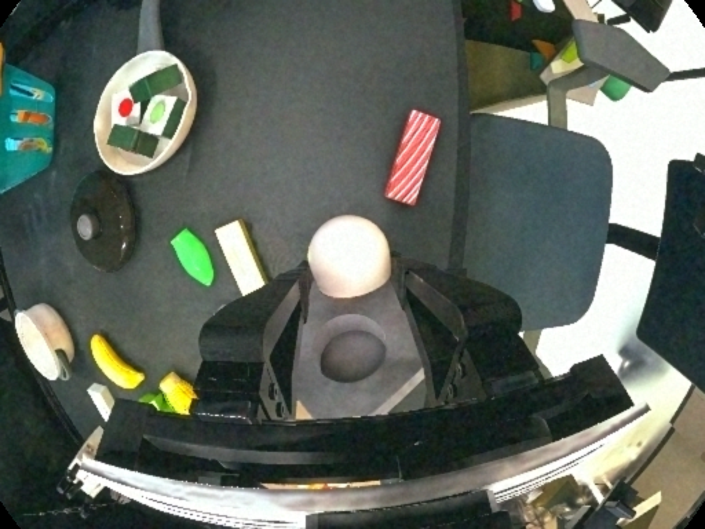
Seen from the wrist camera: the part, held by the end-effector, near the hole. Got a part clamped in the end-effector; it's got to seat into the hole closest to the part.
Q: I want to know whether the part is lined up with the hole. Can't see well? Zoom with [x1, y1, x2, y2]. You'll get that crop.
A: [230, 160, 510, 440]
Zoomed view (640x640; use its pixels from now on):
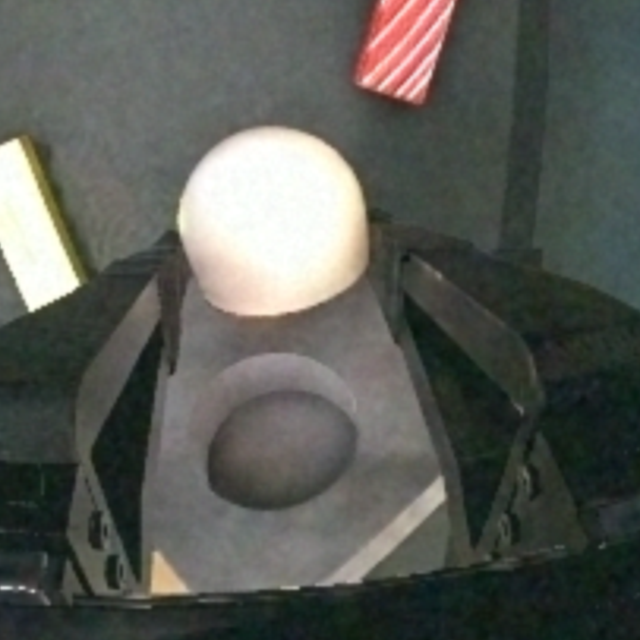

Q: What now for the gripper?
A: Swing the part's tail end 23° to the near side, pivoting on its leading end. Move the part 13 mm left and 20 mm to the near side. Then slide it straight in.

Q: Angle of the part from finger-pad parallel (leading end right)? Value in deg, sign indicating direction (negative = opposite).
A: 10

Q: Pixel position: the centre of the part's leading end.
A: (285, 272)

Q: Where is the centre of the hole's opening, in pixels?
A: (271, 427)

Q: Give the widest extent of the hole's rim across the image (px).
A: 175 px

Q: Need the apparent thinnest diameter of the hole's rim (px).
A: 154 px

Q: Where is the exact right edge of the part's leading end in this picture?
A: (366, 249)

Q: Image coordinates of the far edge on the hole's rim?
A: (252, 356)

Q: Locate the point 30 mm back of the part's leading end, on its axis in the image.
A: (254, 141)

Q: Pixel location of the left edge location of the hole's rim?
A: (187, 451)

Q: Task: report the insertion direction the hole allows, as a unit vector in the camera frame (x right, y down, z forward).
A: [0.15, 0.65, 0.74]

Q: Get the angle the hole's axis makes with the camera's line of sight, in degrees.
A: 27°

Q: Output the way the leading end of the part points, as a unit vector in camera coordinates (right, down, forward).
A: [0.21, 0.88, 0.43]

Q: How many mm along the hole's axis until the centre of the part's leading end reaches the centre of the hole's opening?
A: 29 mm

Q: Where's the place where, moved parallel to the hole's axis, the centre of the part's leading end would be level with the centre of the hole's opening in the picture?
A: (302, 342)

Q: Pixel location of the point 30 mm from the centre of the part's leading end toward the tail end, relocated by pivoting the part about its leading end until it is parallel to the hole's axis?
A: (261, 170)
